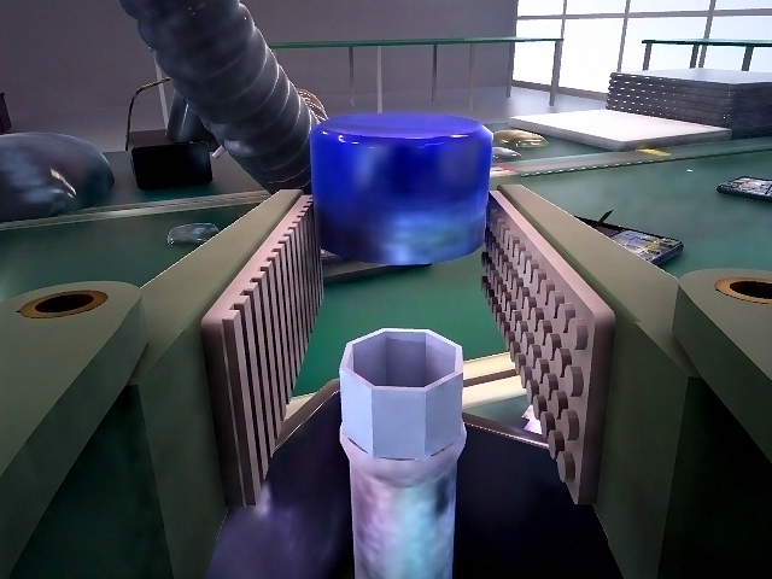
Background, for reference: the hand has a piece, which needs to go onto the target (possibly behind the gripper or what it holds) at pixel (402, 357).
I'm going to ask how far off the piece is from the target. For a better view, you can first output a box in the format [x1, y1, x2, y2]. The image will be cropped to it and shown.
[210, 150, 590, 530]
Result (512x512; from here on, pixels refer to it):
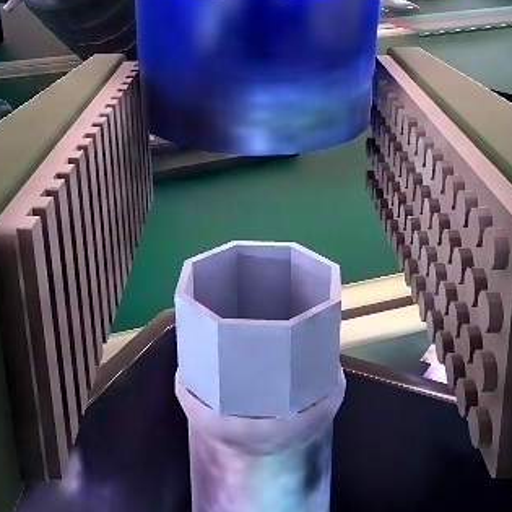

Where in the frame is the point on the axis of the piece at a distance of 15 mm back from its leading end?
(256, 13)

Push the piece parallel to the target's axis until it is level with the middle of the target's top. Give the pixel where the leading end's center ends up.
(256, 285)

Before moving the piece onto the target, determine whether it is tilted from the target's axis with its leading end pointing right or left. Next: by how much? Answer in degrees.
left, 1°

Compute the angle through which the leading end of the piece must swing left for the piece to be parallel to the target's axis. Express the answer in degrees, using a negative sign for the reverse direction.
-1

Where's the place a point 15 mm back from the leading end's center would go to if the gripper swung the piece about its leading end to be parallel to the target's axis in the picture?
(254, 13)

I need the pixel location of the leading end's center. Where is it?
(255, 113)

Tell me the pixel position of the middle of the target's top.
(259, 279)

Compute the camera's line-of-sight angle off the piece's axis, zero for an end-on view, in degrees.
71°

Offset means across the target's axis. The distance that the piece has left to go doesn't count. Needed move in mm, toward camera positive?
-1.8 mm

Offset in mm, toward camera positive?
1.8 mm

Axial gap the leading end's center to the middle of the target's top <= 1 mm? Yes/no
no

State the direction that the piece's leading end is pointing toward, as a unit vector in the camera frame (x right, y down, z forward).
[0.00, 0.91, 0.41]

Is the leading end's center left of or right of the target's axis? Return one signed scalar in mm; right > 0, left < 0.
-0.6

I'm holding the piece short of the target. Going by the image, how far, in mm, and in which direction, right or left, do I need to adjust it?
0.6 mm, right

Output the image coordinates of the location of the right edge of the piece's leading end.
(370, 114)
